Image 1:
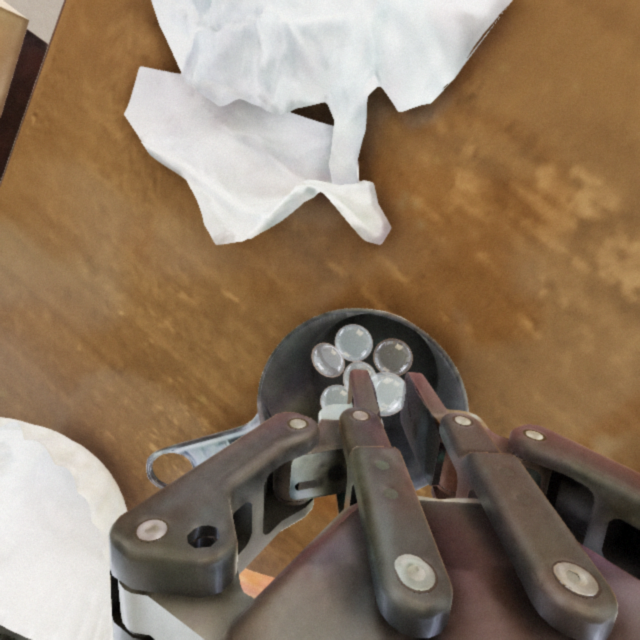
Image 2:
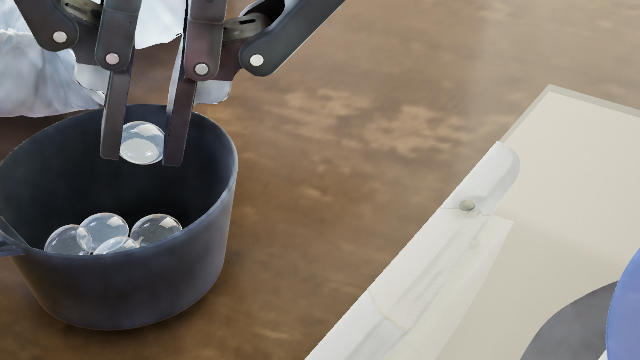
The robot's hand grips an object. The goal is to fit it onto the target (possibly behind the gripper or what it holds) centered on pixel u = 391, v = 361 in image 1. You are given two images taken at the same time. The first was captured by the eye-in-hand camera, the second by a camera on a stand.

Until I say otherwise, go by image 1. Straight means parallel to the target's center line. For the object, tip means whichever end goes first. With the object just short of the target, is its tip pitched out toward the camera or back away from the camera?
Out toward the camera
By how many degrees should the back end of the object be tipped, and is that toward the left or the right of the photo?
17°, toward the left.
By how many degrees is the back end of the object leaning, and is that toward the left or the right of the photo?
17°, toward the right.
